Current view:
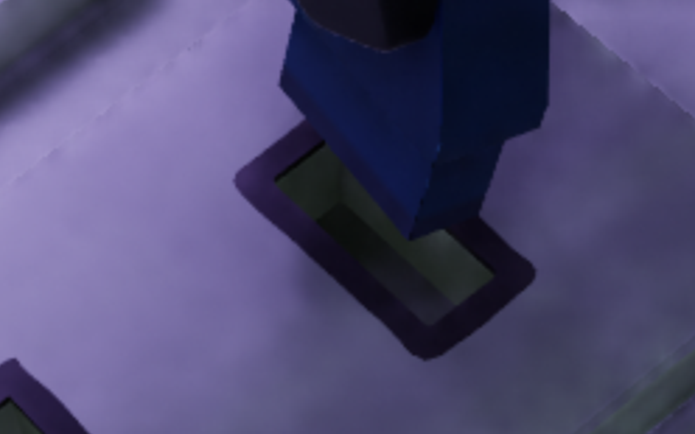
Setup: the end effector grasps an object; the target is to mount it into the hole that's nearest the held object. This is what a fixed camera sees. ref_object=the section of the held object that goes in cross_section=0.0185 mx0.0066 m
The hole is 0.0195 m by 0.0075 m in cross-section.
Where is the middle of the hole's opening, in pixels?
(382, 225)

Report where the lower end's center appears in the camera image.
(376, 148)

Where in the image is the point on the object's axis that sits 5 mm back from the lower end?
(390, 99)

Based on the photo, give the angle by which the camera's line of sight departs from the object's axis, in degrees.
47

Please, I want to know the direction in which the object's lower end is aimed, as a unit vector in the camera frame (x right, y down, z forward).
[-0.05, 0.53, 0.84]

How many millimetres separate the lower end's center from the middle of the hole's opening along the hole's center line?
9 mm

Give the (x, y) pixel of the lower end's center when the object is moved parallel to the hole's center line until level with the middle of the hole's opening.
(377, 216)

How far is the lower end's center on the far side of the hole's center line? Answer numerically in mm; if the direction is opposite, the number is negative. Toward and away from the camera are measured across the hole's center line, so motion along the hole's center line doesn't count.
1

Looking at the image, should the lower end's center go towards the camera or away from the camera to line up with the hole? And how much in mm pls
1 mm towards

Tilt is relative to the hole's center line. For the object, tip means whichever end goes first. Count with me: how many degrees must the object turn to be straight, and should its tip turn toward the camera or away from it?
11 degrees, away from the camera.

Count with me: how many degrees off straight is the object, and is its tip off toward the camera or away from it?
11 degrees, toward the camera.

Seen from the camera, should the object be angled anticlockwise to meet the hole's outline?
Yes

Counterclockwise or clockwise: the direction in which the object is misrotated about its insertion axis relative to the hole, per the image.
clockwise

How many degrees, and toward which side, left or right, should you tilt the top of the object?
13 degrees, left

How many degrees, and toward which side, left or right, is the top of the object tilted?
13 degrees, right
